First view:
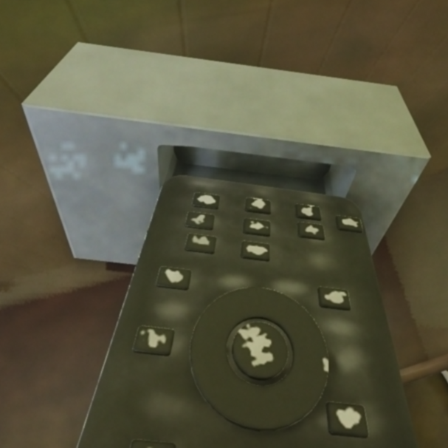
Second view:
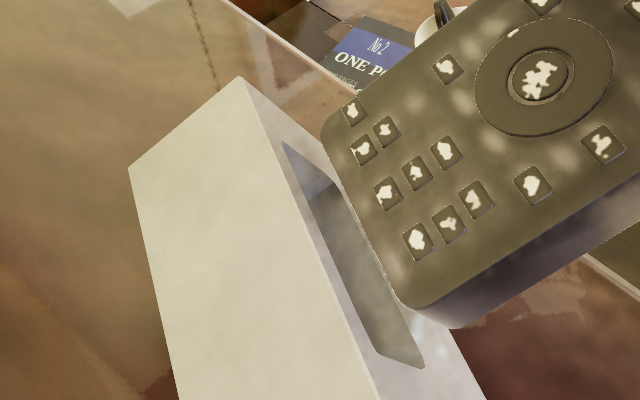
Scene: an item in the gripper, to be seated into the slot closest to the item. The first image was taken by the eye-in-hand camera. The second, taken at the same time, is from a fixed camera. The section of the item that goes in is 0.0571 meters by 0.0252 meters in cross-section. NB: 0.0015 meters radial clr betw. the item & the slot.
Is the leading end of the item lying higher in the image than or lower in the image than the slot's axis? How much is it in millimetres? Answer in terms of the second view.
higher, 0.7 mm
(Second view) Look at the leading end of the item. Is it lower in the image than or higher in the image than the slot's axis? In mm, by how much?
higher, 0.7 mm
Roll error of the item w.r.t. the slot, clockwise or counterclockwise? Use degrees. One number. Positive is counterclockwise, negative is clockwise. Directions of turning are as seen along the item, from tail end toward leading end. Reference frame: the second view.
-1
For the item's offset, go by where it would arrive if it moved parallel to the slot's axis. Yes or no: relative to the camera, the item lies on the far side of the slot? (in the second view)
Yes
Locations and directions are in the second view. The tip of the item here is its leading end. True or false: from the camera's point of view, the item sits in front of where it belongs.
False
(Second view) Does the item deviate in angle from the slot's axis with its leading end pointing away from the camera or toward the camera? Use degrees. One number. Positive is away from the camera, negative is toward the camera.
1
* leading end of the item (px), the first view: (257, 211)
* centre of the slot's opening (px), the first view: (252, 188)
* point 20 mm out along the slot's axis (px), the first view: (250, 238)
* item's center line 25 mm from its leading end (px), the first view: (254, 280)
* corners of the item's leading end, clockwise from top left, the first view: (172, 171), (352, 196), (329, 244), (172, 224)
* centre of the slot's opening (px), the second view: (351, 249)
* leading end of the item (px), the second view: (376, 228)
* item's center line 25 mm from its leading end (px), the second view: (464, 167)
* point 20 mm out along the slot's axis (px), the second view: (420, 202)
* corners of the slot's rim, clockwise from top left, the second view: (278, 137), (335, 180), (430, 373), (374, 352)
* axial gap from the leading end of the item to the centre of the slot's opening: 7.4 mm
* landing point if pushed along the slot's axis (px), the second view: (352, 245)
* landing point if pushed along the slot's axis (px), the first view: (258, 194)
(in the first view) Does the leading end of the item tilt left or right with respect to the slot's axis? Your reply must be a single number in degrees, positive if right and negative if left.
0
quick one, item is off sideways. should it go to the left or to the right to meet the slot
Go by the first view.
to the left
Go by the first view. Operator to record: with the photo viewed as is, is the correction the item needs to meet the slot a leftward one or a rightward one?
Leftward
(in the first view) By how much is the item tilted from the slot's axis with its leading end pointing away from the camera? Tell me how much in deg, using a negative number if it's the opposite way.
1
